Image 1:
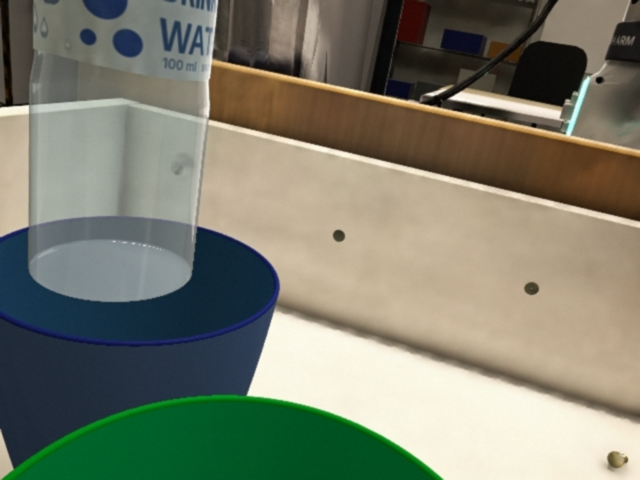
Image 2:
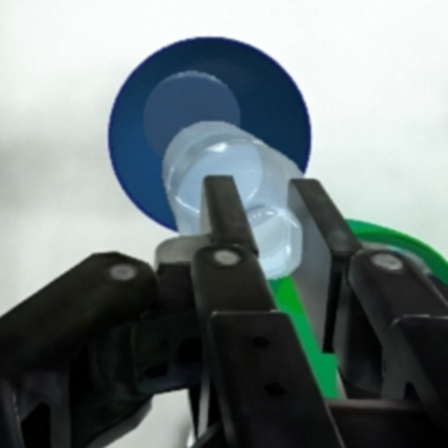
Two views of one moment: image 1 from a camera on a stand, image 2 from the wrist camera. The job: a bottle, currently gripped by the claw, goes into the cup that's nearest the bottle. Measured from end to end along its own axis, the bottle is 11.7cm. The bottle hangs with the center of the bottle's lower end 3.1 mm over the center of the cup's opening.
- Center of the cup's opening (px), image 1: (137,265)
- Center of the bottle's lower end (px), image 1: (114,270)
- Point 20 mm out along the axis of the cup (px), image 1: (142,195)
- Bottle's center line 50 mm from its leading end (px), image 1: (125,62)
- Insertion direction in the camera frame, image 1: [-0.18, 0.92, 0.34]
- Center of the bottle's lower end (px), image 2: (212,169)
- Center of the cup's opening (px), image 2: (209,137)
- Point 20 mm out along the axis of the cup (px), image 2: (215,143)
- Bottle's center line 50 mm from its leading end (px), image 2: (229,192)
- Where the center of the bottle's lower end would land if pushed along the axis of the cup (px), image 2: (211,168)
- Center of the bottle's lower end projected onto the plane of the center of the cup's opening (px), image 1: (113,282)

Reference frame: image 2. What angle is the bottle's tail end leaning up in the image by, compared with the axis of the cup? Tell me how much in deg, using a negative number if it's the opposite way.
1

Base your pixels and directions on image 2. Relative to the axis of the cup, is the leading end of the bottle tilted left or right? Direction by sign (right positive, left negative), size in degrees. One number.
1

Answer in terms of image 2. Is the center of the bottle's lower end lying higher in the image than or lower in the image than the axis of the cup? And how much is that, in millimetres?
Lower, 12 mm

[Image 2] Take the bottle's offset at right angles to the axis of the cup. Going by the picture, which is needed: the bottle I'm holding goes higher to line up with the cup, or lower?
higher
